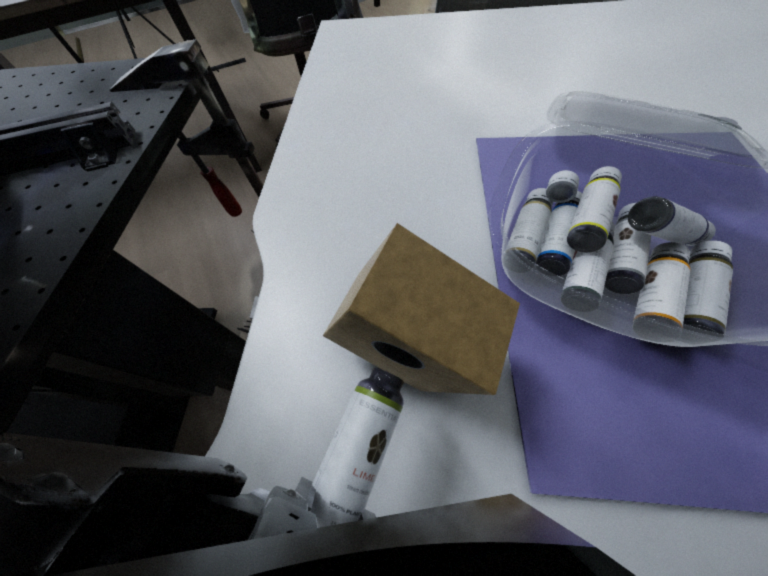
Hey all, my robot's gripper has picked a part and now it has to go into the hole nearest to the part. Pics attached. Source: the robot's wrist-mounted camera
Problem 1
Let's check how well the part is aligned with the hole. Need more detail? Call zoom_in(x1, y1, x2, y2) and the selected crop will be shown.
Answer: zoom_in(150, 246, 480, 576)
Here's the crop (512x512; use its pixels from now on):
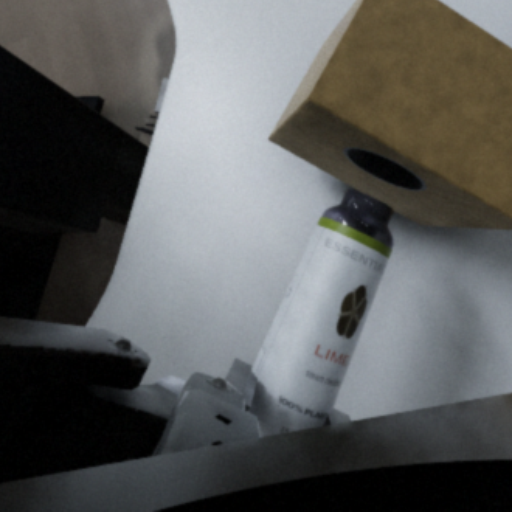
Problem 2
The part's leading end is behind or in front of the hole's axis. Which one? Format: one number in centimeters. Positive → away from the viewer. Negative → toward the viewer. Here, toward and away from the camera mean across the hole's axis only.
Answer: -0.21
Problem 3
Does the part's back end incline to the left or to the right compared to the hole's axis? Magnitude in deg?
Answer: 1.4° right
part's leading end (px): (369, 200)
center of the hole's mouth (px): (383, 169)
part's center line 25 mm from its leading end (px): (335, 282)
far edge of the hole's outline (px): (380, 178)
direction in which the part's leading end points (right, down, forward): [0.40, -0.82, 0.41]
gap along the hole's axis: 1.12 cm
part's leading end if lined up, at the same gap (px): (369, 201)
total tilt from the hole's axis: 1.9°
